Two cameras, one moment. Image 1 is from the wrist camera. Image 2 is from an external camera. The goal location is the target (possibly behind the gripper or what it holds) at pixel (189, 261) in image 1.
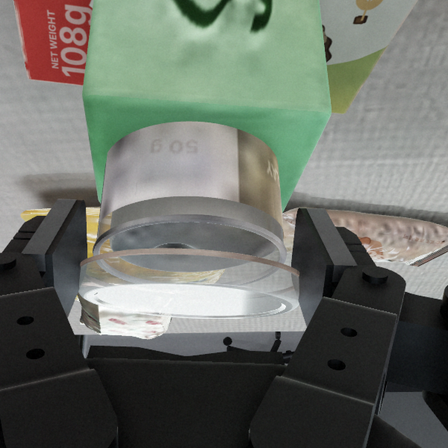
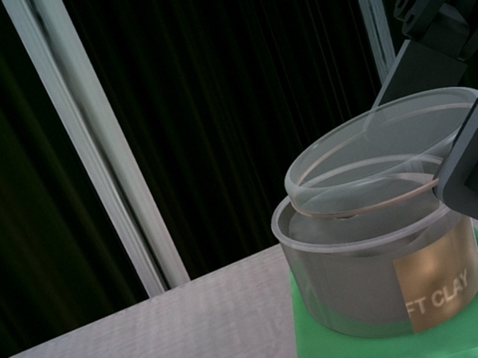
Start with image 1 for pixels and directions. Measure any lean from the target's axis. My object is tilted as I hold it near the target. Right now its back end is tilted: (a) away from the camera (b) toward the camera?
a

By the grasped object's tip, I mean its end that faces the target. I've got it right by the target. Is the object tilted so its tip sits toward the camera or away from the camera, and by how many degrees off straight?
Tip toward the camera, 8°

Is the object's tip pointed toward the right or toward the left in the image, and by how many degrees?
Toward the right, 2°

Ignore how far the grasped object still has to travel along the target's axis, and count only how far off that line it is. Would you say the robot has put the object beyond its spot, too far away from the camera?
No

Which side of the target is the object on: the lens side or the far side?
the lens side
